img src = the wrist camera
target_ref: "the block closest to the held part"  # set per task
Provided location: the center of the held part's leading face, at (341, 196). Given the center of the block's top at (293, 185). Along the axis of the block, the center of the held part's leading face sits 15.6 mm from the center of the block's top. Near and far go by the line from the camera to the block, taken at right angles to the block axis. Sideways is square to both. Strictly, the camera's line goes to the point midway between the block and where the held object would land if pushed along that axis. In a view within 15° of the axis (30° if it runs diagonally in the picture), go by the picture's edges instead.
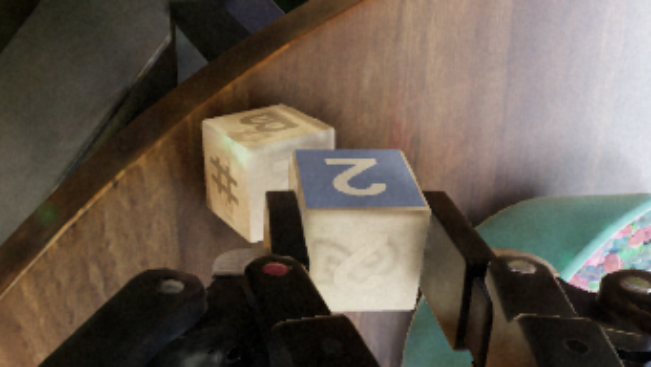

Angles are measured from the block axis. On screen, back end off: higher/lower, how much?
Lower, 22°
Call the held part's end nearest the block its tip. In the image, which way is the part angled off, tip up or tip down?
Tip up
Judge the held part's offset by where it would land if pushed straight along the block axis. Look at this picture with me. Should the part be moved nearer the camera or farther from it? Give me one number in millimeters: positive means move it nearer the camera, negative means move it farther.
+3.4 mm
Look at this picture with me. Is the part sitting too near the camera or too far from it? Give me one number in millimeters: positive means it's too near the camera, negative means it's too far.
-3.4 mm
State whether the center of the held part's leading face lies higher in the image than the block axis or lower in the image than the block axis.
Higher
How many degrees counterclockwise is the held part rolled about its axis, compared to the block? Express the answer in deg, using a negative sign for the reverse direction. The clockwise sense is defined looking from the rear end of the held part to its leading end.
-1
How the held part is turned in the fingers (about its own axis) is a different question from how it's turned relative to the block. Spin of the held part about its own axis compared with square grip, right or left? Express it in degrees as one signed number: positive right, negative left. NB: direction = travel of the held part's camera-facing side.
0
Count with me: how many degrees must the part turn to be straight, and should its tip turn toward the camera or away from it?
17 degrees, toward the camera.
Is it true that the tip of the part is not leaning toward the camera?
Yes
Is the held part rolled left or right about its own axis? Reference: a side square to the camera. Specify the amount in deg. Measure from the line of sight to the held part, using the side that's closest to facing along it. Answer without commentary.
19 deg right
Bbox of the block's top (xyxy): [246, 126, 336, 245]
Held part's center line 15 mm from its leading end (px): (350, 228)
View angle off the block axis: 39 deg
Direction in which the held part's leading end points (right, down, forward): [-0.05, -0.47, 0.88]
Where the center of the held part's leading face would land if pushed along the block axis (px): (309, 177)
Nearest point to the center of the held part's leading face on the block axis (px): (324, 205)
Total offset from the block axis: 5.5 mm
